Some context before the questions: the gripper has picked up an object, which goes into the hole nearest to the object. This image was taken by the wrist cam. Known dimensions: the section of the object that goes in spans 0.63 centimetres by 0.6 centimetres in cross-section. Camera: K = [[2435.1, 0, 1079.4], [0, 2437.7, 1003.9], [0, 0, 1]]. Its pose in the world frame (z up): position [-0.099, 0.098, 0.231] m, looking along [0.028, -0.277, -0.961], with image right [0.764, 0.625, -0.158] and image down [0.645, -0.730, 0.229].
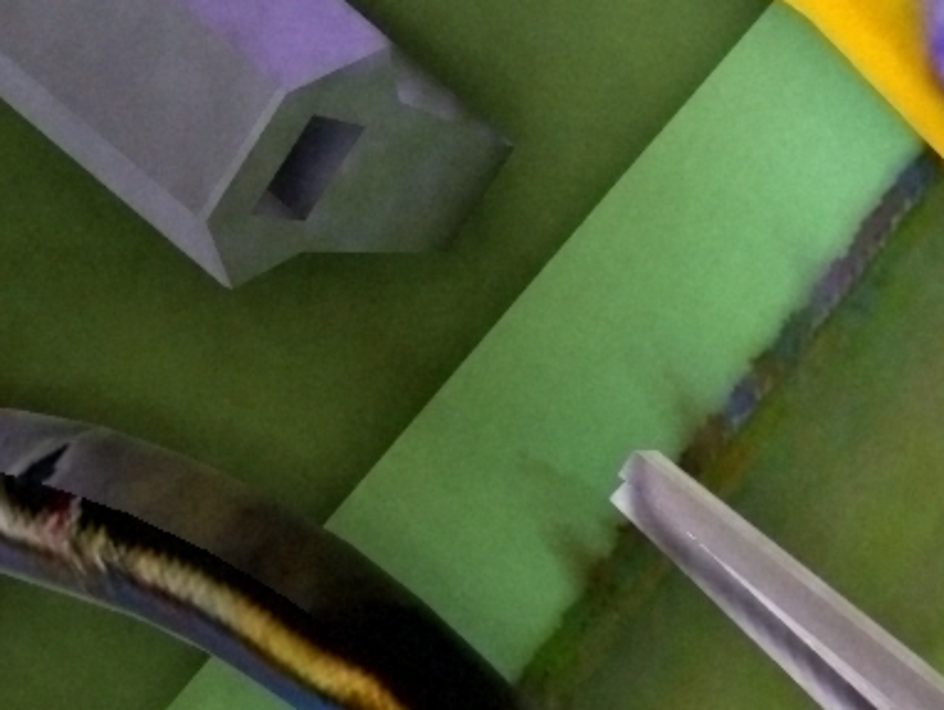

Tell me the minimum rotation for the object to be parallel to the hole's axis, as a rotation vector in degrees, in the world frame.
[0, -1, 1]
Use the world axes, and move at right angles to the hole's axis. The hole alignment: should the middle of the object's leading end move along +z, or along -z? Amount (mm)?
-z, 10 mm
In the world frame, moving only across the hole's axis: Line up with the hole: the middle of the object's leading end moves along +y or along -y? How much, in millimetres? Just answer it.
-y, 1 mm
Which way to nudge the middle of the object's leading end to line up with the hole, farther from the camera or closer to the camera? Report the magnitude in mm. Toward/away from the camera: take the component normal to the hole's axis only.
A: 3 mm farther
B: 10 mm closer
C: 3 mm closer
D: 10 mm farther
D
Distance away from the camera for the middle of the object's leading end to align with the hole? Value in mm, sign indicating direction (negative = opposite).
10
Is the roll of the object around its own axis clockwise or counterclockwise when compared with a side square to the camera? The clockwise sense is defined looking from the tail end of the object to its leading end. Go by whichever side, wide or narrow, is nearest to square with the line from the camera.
counterclockwise
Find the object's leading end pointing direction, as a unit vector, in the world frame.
[-1.00, 0.01, 0.02]
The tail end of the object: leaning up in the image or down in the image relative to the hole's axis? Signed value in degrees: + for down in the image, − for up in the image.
0
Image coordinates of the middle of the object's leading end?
(630, 471)
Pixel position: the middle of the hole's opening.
(308, 169)
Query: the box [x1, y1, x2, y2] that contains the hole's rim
[249, 114, 366, 221]
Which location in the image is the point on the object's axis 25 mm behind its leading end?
(904, 705)
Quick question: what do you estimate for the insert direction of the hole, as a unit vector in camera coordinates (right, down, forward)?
[-0.76, -0.64, -0.03]
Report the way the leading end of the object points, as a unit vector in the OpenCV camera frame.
[-0.76, -0.65, -0.05]
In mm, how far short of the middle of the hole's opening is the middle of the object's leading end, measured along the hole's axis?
34 mm
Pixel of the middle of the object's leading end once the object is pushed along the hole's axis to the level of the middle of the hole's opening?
(248, 148)
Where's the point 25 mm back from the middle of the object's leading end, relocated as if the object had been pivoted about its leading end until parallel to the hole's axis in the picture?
(904, 703)
